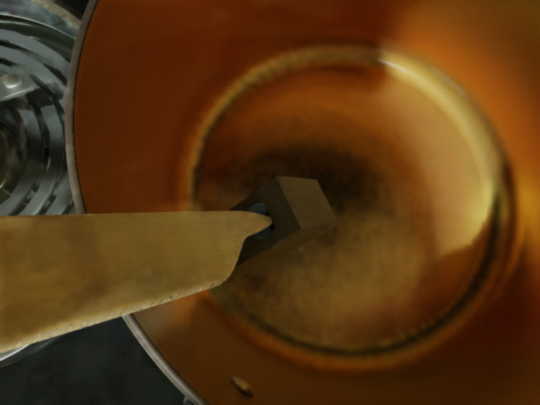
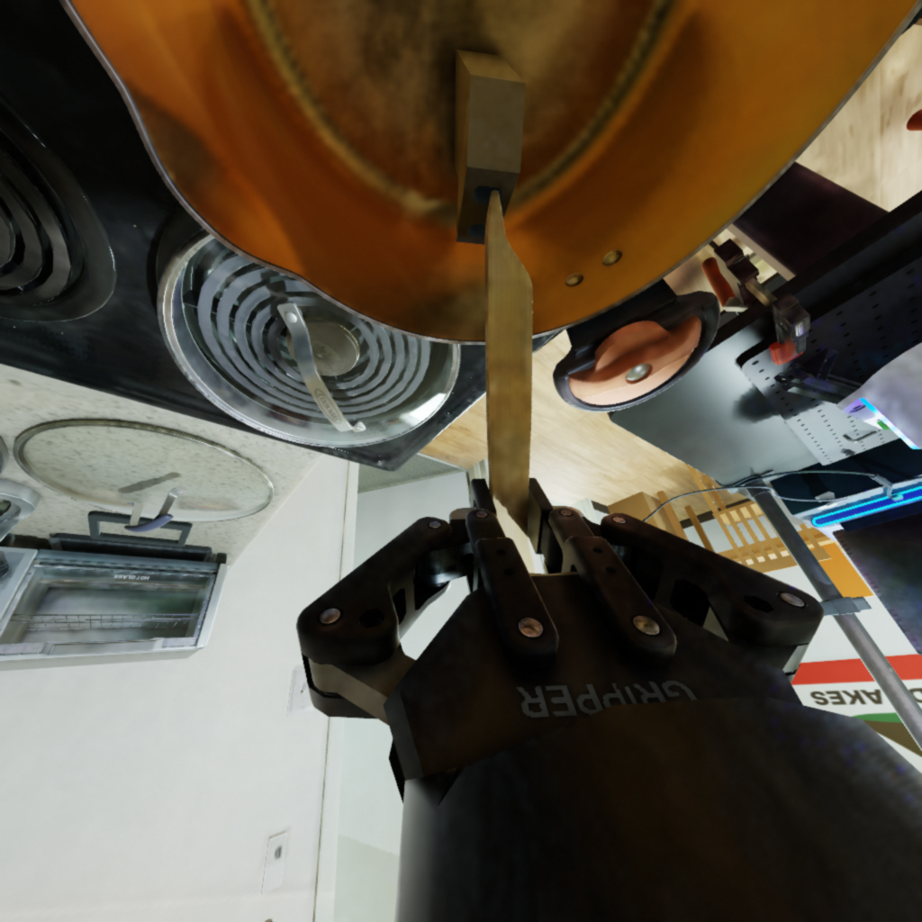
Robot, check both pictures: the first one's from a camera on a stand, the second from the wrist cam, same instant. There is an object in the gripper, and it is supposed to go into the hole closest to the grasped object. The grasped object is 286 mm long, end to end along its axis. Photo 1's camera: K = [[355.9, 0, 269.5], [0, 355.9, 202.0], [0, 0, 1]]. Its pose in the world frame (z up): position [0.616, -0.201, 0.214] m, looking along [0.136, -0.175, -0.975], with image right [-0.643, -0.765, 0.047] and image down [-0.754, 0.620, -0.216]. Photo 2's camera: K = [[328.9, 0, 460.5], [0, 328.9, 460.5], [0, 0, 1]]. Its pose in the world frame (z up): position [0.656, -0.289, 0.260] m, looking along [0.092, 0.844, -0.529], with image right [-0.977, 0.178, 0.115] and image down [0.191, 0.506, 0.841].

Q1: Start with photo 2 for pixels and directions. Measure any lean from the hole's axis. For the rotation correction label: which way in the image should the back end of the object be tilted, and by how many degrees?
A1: Left, 3°

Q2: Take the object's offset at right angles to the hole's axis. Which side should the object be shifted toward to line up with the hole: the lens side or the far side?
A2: the far side

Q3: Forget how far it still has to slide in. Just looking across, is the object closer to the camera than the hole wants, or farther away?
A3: closer

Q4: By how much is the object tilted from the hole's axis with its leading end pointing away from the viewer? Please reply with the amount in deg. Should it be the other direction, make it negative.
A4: 5

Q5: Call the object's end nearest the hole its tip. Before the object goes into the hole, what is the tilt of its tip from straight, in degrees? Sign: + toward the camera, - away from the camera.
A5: -5°
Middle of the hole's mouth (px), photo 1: (259, 221)
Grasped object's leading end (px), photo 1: (267, 222)
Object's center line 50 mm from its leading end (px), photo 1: (179, 231)
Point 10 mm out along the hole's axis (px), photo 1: (243, 222)
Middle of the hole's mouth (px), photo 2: (487, 195)
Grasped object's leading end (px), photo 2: (494, 193)
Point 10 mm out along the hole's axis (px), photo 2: (486, 217)
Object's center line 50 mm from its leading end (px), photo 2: (495, 300)
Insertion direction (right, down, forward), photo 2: [0.05, -0.99, -0.10]
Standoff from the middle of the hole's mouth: 1 mm
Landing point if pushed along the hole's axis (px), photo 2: (494, 190)
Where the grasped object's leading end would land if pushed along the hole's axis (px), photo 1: (269, 222)

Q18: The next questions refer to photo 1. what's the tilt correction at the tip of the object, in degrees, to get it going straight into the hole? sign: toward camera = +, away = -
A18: +6°

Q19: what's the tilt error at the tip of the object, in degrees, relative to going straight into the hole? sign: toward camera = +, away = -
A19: -6°
